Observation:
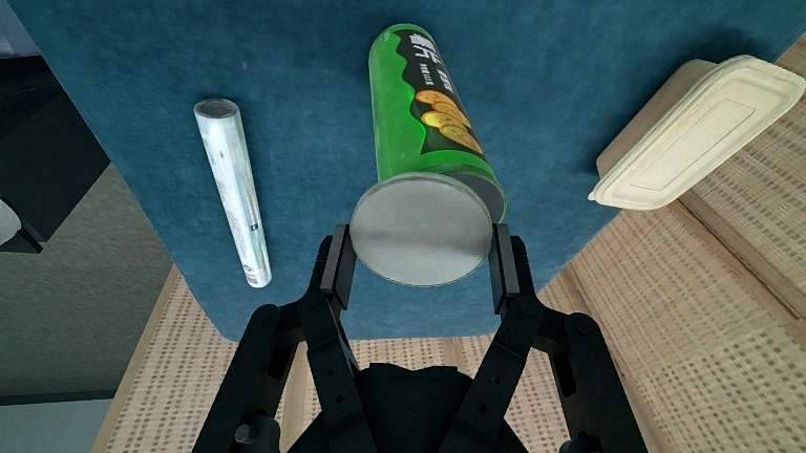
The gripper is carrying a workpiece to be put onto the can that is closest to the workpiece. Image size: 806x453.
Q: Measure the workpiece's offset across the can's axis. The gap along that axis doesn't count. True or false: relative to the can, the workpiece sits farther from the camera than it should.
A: False

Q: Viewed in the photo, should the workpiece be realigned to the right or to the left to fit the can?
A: Right

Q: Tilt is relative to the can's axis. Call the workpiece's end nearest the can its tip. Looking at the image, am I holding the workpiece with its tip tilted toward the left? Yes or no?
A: No

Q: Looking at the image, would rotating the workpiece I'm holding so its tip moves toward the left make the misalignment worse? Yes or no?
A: No

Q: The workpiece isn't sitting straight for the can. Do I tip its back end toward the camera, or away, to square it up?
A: Away

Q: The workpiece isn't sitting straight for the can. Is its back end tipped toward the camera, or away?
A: Toward

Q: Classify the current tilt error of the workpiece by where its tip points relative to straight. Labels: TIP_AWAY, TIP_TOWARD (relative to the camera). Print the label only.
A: TIP_AWAY
